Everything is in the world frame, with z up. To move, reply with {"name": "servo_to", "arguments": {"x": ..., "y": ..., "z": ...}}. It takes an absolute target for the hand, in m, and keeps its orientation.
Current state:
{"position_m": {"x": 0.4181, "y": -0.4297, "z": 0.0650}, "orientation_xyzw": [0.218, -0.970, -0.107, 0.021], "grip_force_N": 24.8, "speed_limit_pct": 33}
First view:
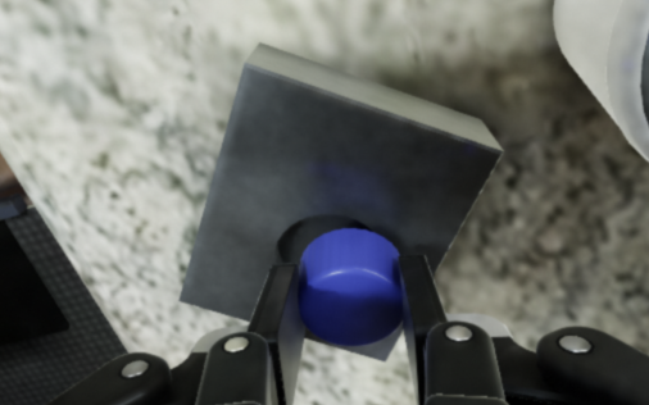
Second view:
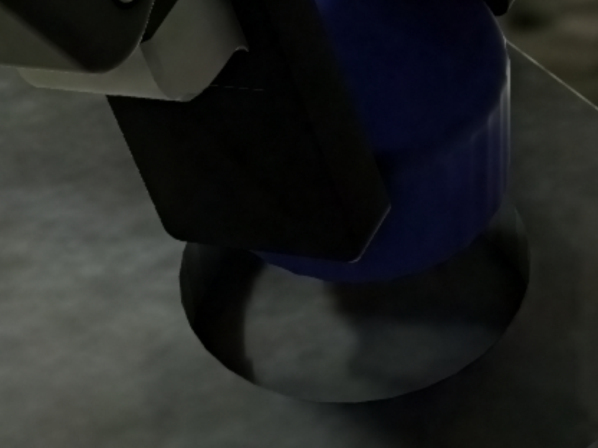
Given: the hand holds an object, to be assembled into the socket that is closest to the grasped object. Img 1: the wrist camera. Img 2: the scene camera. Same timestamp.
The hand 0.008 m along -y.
{"name": "servo_to", "arguments": {"x": 0.4181, "y": -0.4377, "z": 0.0650}}

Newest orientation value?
[0.218, -0.970, -0.107, 0.021]

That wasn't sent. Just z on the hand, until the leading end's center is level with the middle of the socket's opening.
{"name": "servo_to", "arguments": {"x": 0.4181, "y": -0.4297, "z": 0.0577}}
